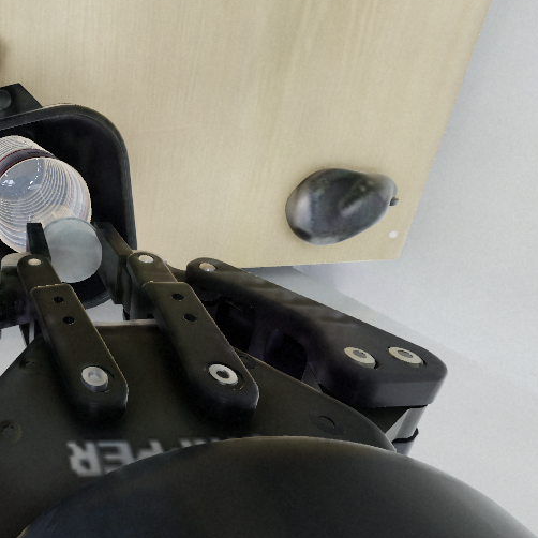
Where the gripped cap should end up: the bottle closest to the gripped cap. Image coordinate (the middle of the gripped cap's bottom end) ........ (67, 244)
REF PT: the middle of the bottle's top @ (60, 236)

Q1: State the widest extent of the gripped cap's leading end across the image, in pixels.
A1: 62

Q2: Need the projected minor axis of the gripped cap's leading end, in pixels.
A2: 54

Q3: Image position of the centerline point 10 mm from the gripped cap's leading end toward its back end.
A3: (71, 255)

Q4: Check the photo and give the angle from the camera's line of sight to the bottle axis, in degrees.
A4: 26.6

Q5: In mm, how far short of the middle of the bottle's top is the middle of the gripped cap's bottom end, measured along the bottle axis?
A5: 11.7 mm

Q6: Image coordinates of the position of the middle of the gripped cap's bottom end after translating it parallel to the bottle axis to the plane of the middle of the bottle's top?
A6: (61, 235)

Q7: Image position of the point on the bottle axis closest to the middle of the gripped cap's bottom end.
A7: (66, 245)

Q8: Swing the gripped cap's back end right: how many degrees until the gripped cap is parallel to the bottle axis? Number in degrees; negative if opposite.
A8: 5.8

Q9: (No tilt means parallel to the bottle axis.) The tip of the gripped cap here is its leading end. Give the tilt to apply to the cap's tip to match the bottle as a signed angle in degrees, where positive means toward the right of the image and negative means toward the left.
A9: -5.8°

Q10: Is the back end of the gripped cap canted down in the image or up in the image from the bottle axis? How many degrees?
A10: 4.0° down

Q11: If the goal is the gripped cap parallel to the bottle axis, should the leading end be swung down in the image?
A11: yes
